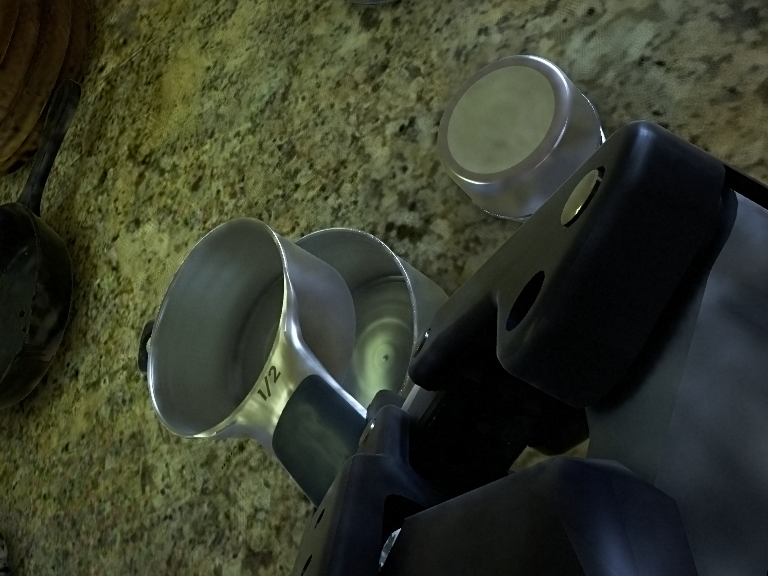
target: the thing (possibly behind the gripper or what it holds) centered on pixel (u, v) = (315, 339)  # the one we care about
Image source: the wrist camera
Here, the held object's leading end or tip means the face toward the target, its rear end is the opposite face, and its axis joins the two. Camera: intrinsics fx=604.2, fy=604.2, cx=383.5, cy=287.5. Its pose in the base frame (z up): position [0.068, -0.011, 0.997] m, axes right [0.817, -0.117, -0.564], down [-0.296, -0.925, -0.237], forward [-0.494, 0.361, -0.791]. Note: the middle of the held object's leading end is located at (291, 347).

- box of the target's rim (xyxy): [236, 230, 412, 457]
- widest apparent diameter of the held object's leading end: 183 px
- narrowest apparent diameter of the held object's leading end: 115 px
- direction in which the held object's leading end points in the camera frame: [0.64, 0.30, 0.70]
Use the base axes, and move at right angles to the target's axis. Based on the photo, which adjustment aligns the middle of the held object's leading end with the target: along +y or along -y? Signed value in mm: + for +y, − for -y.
2.6
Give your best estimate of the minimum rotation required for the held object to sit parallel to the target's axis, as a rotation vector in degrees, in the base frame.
[6, 5, 0]
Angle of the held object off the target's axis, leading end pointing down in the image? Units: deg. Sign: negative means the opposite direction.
3
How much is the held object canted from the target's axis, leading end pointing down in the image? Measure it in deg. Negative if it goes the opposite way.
3
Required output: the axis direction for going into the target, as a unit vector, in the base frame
[0.00, 0.00, -1.00]
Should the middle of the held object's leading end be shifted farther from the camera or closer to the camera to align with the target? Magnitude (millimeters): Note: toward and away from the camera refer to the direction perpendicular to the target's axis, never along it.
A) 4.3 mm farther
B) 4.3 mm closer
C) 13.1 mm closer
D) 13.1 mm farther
B
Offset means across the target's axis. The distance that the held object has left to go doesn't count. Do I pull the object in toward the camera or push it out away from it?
Pull it in toward the camera, 4.3 mm.
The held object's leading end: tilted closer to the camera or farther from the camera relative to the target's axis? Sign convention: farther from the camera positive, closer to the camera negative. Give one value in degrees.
-7
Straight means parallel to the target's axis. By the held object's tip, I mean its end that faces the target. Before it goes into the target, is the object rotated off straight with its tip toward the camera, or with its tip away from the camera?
It's rotated with its tip toward the camera.
